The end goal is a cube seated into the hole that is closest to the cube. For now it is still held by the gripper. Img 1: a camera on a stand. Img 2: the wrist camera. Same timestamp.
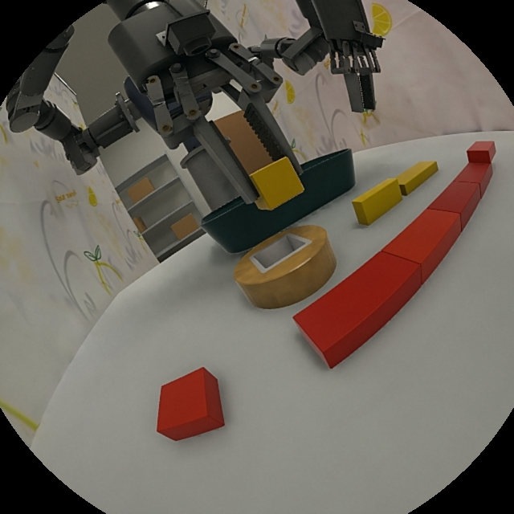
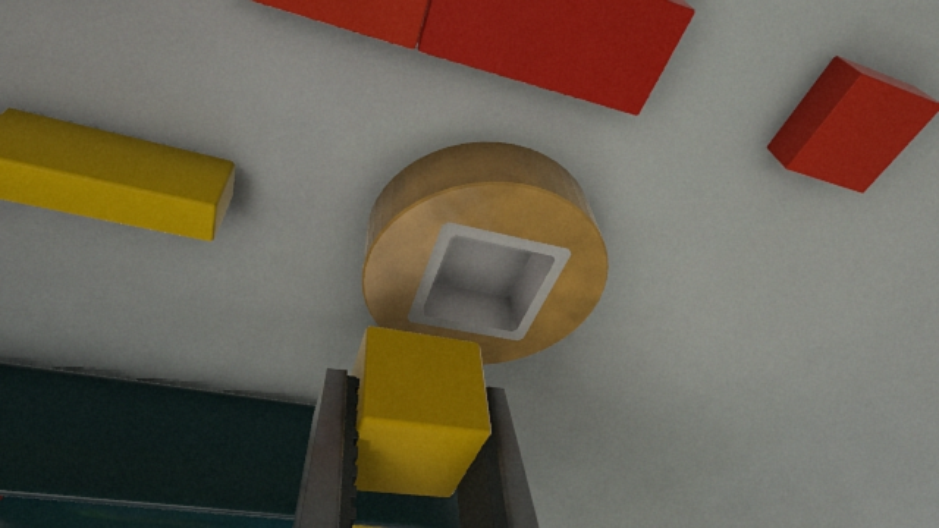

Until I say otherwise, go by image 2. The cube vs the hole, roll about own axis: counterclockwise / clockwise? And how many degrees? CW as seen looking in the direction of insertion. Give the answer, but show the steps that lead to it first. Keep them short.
Across its leading end, its midline runs from [354, 361] to [462, 376]
Matched to the hole, that would run from [354, 361] to [462, 376]
So it's rolled about 0°
=> 0 degrees
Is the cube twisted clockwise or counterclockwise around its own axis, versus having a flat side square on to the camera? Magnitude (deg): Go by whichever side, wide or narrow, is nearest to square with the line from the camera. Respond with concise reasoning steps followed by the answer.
Across its leading end, its midline runs from [354, 361] to [462, 376]
Square to the camera, that would run from [353, 370] to [465, 366]
So it's rolled about 16° clockwise
=> clockwise, 16 degrees
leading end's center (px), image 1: [280, 200]
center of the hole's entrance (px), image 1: [277, 250]
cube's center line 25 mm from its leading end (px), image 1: [264, 170]
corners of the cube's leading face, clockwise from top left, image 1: [258, 209], [288, 192], [305, 190], [270, 210]
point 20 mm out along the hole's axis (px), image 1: [264, 225]
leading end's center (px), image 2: [409, 368]
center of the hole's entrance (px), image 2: [486, 287]
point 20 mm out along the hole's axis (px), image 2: [493, 337]
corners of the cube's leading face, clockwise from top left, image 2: [367, 322], [481, 340], [445, 408], [342, 395]
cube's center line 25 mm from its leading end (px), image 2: [411, 456]
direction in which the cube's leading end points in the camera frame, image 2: [-0.09, -0.66, 0.74]
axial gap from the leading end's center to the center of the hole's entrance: 28.3 mm
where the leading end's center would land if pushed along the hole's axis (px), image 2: [410, 293]
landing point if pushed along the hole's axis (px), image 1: [296, 233]
